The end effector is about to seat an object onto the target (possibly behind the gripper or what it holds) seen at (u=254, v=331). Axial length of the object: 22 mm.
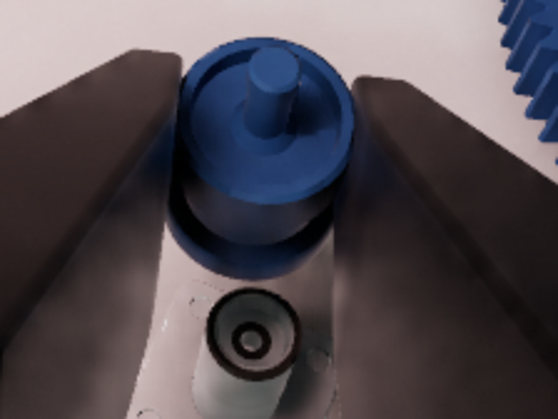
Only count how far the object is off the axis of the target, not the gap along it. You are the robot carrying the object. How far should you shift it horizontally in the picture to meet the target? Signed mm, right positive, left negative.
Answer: +4 mm

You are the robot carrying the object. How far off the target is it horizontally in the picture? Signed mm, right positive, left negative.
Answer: -4 mm

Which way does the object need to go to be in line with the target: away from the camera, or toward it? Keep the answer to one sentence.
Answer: It needs to go toward the camera.

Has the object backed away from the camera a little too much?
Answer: Yes

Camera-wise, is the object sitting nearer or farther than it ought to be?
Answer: farther

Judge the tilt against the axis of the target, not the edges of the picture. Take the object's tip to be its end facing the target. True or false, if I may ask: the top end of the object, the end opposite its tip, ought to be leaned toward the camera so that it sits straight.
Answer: False
